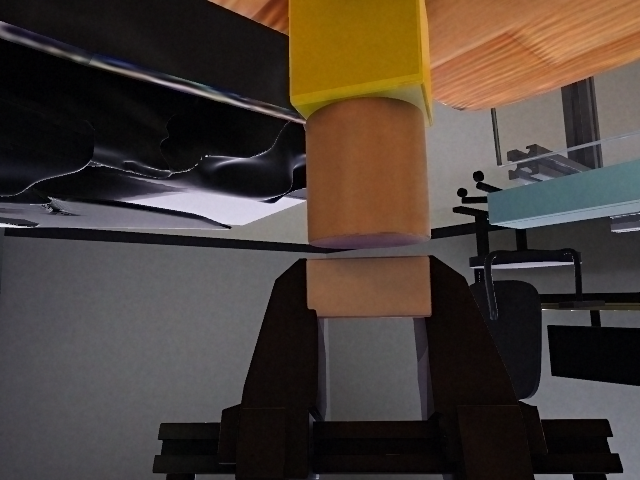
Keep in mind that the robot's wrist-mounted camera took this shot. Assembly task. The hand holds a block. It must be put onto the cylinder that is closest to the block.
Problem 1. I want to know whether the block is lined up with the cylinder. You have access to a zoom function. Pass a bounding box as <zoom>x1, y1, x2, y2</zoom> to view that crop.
<zoom>190, 140, 440, 390</zoom>
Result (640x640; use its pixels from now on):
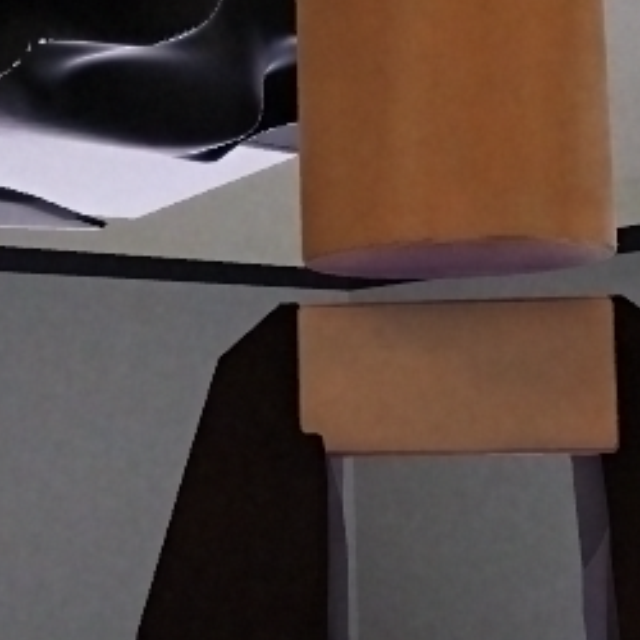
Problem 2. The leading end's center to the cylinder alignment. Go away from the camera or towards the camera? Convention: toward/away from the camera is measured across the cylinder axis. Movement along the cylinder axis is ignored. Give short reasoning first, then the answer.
Leading end at (453, 315), cylinder at (457, 263)
Gap along the axis ≈ 3.7 mm
Pushed straight on, it lands at (451, 281)
Its miss has a component of 17.7 px away from the camera
Scale that way ≈ 1.07 px/mm
Offset = 17.7 / 1.07 = 16.5 mm
=> towards
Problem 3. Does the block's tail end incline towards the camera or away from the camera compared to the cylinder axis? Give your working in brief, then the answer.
If it were straight, the block would be seen about 86° from end-on
It's seen about 83° from end-on
Its tail end leans 86 - 83 = 3° towards the camera, so its leading end points away from the camera
=> towards
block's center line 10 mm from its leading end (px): (456, 409)
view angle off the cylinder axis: 83°
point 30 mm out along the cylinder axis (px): (470, 594)
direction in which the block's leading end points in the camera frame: [-0.01, -0.99, 0.17]
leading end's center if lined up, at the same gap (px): (459, 303)
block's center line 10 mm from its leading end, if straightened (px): (456, 409)
